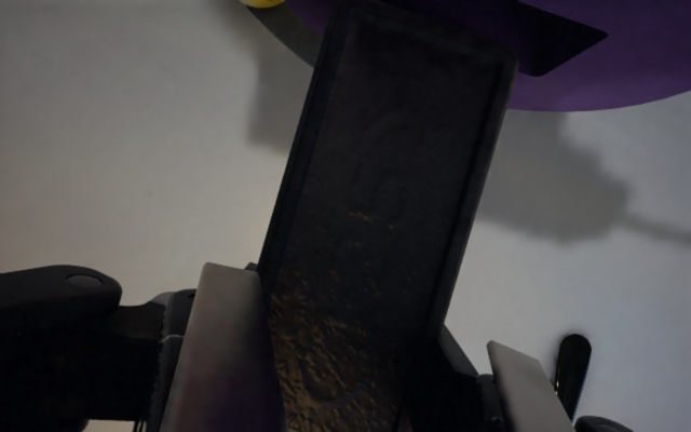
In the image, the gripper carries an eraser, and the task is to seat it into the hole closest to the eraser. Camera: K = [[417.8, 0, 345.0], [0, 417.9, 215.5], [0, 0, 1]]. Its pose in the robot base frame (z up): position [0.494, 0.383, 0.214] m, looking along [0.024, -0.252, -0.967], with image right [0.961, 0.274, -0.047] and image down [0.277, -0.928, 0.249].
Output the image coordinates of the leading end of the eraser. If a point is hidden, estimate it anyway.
[419, 39]

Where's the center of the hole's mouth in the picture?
[475, 27]

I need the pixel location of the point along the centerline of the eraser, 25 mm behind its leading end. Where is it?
[394, 124]

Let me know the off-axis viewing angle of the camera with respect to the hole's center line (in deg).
63

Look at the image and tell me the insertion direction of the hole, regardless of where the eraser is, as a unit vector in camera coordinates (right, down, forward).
[0.29, -0.96, 0.00]

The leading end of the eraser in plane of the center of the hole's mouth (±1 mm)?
yes

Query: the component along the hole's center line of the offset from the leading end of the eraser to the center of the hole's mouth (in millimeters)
0.8

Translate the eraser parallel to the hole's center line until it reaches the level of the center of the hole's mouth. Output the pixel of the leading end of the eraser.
[420, 37]

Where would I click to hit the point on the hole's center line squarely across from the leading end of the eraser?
[474, 30]

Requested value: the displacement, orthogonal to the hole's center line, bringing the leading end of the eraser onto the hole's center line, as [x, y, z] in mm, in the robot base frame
[11.7, 3.4, 13.9]

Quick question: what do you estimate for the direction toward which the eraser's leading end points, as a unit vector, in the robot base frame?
[0.00, 0.97, -0.25]

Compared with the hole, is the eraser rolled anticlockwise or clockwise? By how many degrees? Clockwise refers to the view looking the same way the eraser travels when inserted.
1 deg clockwise

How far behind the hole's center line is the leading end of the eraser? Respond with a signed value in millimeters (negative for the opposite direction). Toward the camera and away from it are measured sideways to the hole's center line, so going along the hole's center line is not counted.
12.7

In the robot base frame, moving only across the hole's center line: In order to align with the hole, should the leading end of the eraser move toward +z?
yes

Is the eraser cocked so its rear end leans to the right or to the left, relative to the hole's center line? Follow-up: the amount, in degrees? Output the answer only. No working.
1 deg right

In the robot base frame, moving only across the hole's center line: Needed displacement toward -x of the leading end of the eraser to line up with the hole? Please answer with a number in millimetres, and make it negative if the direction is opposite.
-11.7

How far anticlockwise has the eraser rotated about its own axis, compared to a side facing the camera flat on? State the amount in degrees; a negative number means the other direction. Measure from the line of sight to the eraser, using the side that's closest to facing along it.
-8

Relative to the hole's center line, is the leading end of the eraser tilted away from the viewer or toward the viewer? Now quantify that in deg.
0 deg

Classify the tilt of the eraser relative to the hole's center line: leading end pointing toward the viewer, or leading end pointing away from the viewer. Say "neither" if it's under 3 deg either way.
neither
